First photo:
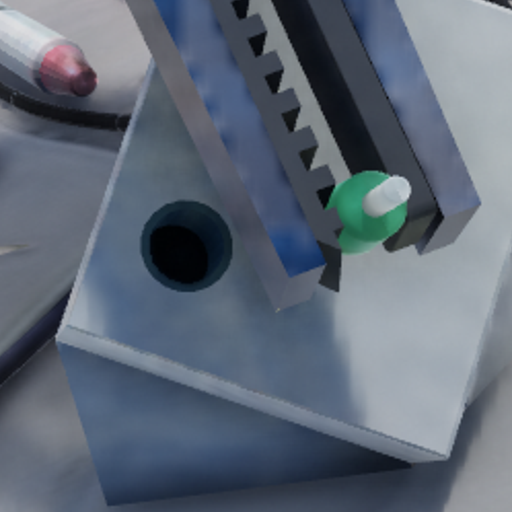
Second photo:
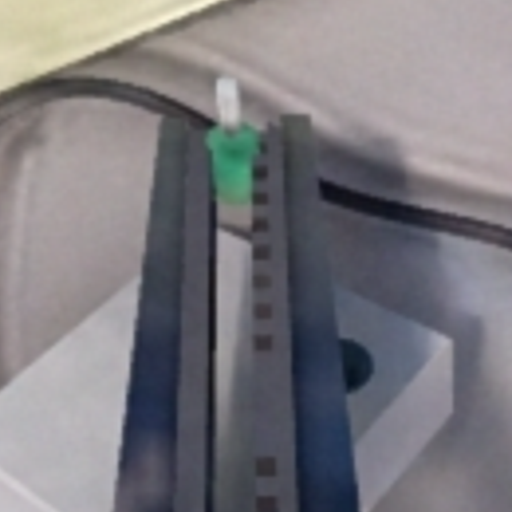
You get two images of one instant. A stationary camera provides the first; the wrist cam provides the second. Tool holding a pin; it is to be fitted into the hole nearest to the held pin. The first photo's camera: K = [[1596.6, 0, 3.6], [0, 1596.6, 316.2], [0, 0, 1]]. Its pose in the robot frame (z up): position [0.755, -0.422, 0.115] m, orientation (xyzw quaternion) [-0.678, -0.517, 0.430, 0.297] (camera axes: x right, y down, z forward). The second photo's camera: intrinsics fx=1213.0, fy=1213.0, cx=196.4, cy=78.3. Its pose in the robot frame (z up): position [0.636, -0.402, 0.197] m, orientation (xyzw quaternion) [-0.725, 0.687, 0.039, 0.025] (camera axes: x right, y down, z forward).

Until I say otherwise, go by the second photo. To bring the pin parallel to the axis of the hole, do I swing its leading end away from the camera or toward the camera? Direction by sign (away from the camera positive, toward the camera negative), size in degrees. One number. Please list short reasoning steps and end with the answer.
If it were straight, the pin would be seen about 51° from end-on
It's seen about 52° from end-on
Its rear end leans 52 - 51 = 1° away from the camera, so its leading end points toward the camera
So: 1

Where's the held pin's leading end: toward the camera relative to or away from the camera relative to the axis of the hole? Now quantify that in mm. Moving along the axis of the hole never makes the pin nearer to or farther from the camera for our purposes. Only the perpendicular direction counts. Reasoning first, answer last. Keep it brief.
The second photo: leading end at (238, 191), hole at (334, 366)
The first photo: leading end at (349, 220), hole at (186, 246)
Let g be the gap along the axis, d the offset away from the second photo's camera, and s the offset to the right in the second photo
s ≈ -9.7 mm
In the second photo it looks 22.0 mm out along the axis: 0.68 g + 0.73 d + 0.03 s = 22.0
In the first photo it looks 9.4 mm across the axis (right is positive): 0.93 d - 0.38 s = 9.4
Solving: g = 26.2 mm, d = 6.1 mm
So: 6.1 mm away
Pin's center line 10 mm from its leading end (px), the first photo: (376, 202)
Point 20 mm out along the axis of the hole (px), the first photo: (219, 212)
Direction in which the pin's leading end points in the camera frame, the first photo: [-0.03, 0.10, 0.99]
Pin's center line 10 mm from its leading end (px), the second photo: (231, 126)
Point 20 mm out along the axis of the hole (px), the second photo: (323, 252)
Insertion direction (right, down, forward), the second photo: [0.13, 0.83, 0.54]
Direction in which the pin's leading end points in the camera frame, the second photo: [0.10, 0.84, 0.53]
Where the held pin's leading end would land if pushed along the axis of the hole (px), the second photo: (258, 339)
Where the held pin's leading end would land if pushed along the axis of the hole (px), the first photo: (287, 262)

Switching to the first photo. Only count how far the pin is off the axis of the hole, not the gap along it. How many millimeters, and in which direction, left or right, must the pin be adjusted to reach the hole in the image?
11.3 mm, left

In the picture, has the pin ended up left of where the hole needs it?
No
